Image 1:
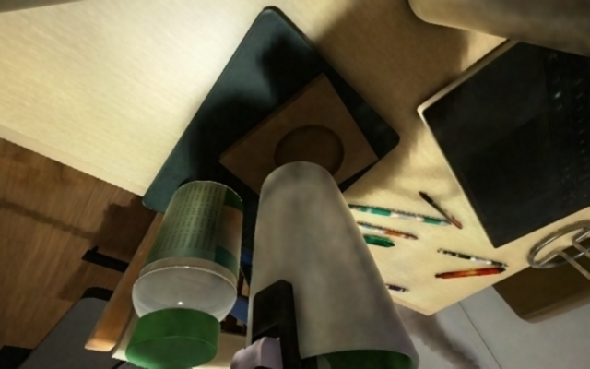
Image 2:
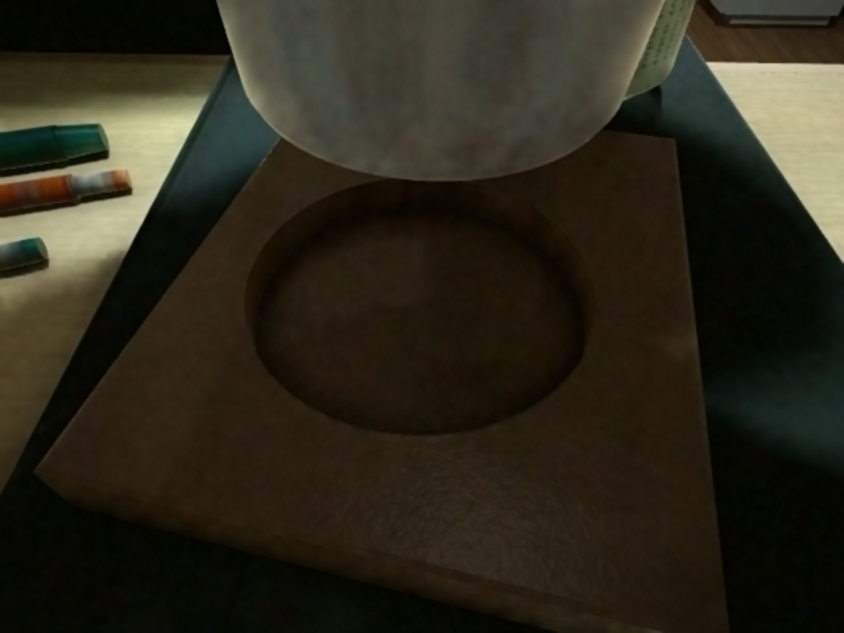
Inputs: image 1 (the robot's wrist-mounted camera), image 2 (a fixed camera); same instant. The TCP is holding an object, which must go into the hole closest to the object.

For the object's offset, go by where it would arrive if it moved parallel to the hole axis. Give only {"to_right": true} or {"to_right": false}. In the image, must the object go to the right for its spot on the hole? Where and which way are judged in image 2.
{"to_right": false}
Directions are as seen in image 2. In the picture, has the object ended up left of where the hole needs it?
No
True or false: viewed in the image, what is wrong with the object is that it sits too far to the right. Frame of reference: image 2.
True
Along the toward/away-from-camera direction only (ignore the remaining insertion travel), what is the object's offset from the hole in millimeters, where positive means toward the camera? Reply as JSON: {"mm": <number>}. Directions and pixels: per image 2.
{"mm": -22}
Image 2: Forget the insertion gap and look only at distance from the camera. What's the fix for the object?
Move it toward the camera.
